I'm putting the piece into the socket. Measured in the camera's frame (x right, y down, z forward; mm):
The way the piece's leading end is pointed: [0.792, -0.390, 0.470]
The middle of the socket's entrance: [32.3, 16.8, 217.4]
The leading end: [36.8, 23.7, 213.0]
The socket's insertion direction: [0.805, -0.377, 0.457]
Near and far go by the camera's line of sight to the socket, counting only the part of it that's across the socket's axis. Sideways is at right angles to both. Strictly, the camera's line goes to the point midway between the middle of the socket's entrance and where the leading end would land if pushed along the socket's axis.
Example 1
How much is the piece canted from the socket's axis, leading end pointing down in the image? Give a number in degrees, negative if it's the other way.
-1.1
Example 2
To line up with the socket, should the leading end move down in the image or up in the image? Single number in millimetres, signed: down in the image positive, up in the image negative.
-8.8
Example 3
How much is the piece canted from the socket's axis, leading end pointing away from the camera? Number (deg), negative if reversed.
+0.6
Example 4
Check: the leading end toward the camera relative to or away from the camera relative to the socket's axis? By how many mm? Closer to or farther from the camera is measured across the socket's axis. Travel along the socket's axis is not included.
Toward, 2.9 mm
